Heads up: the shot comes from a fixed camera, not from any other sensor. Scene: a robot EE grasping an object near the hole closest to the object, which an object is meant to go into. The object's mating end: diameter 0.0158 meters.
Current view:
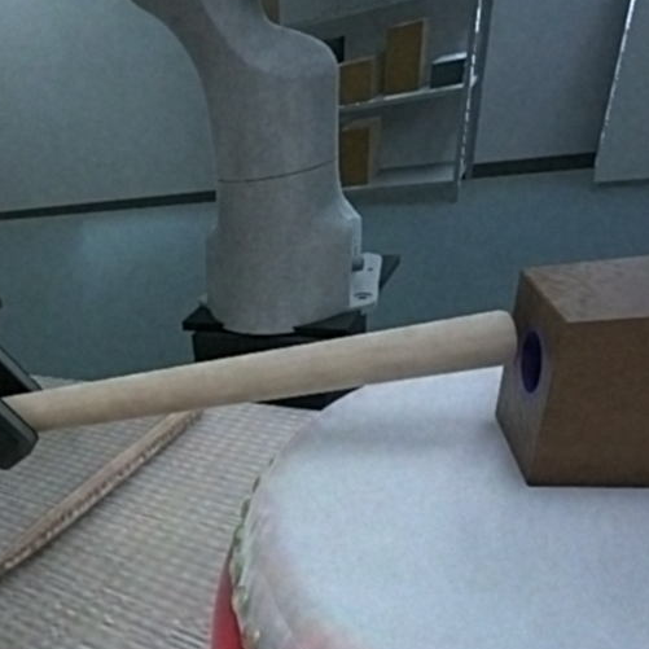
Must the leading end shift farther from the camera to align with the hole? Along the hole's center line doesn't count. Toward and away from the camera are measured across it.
No
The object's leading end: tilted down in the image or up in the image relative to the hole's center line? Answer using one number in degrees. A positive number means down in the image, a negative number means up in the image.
-6
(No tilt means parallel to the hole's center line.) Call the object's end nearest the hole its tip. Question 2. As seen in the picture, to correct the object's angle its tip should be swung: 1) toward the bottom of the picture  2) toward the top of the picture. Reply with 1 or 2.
1
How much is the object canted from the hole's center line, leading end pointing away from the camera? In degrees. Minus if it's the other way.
-1
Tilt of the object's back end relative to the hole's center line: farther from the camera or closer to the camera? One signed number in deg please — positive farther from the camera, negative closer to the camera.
1
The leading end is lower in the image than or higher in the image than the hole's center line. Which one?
Higher
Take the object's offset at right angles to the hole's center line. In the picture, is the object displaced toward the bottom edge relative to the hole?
No
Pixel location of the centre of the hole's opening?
[530, 362]
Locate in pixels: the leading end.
[510, 336]
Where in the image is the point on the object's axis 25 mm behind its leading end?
[410, 352]
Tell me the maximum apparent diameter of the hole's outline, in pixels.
63
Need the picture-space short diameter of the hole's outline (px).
21
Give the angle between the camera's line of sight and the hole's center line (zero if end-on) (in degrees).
74
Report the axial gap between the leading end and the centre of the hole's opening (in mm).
3.0
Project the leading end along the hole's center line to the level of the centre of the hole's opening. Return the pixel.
[523, 336]
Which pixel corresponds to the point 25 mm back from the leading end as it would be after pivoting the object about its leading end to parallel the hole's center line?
[410, 343]
